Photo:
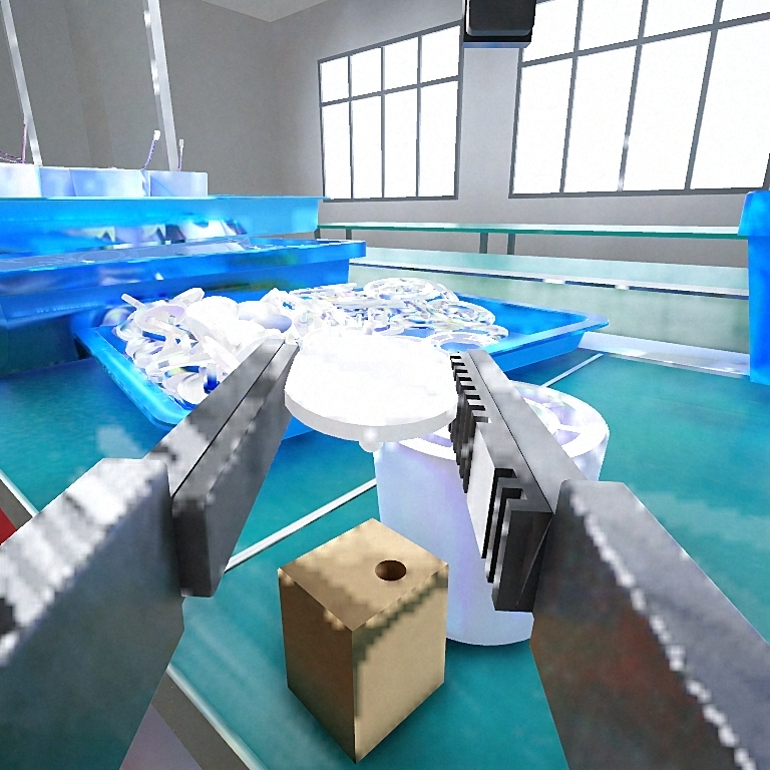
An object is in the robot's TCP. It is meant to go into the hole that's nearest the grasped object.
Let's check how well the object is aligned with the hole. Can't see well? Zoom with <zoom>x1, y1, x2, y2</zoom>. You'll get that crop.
<zoom>160, 290, 520, 650</zoom>
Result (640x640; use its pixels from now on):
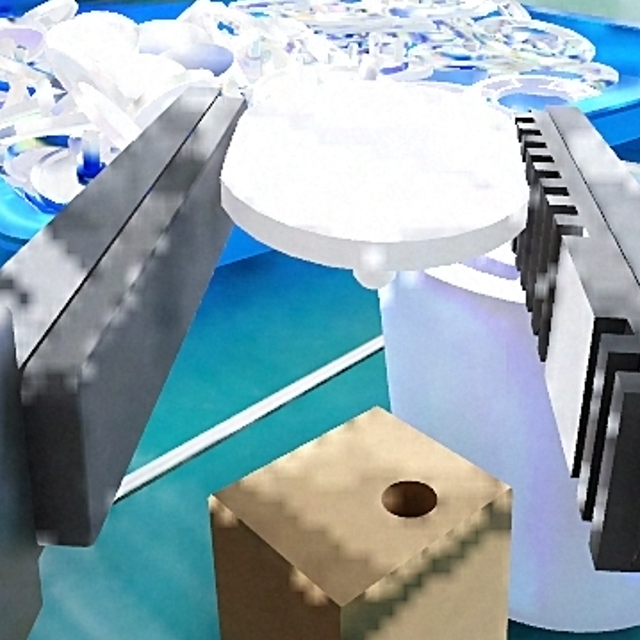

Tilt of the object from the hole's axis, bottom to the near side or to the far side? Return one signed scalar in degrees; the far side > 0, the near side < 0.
11

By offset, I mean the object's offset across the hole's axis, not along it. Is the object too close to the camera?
No.

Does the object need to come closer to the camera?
Yes.

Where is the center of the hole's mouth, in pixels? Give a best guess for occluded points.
[409, 498]

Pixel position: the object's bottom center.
[374, 280]

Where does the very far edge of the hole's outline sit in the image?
[408, 480]

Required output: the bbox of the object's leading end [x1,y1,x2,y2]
[353, 267, 395, 293]

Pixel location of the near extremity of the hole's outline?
[410, 518]

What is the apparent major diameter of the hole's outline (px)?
56 px

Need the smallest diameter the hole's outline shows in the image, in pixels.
37 px

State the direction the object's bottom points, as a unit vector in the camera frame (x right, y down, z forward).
[-0.05, 0.87, 0.49]

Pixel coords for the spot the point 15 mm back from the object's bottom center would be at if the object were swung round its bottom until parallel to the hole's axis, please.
[372, 148]

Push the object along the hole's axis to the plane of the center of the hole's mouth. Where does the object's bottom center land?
[377, 489]
